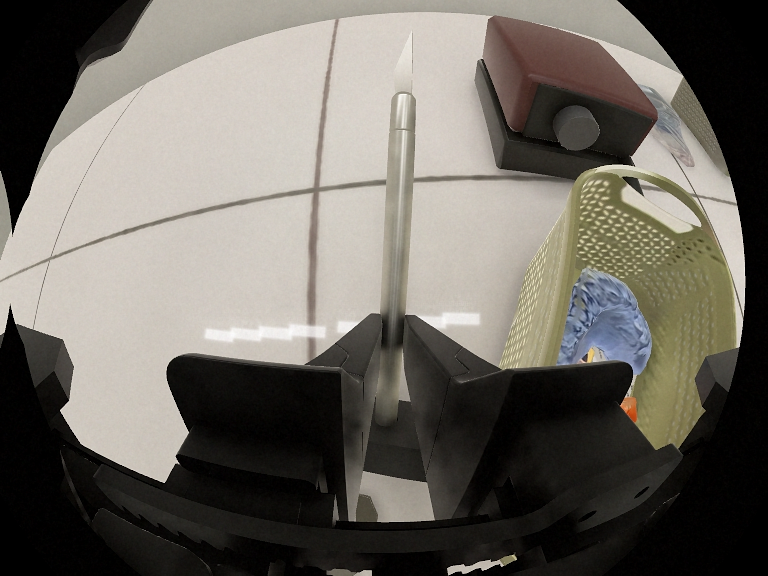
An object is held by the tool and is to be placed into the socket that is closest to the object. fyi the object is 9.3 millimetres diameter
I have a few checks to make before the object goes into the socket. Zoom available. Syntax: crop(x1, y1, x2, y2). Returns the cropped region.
crop(320, 340, 430, 450)
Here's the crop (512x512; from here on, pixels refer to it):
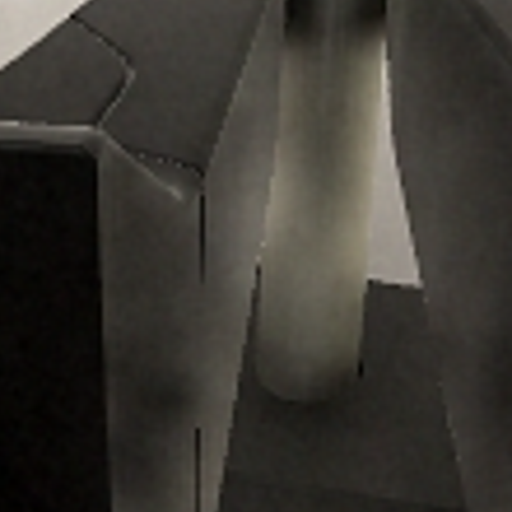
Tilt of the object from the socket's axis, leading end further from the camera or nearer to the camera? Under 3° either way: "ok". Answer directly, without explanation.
ok
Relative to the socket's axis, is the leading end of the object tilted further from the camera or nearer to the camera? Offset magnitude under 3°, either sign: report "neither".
neither
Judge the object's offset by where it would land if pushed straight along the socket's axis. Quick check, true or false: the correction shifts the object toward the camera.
False
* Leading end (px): [306, 378]
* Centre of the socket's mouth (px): [307, 365]
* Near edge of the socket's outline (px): [304, 398]
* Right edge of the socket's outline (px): [363, 368]
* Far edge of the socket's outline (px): [309, 334]
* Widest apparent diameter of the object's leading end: 100 px
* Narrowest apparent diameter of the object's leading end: 59 px
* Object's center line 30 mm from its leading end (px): [324, 95]
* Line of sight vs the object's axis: 52°
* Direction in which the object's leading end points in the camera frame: [-0.05, 0.98, 0.21]
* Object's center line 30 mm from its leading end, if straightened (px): [325, 91]
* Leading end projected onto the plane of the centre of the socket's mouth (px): [306, 382]
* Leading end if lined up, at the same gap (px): [307, 361]
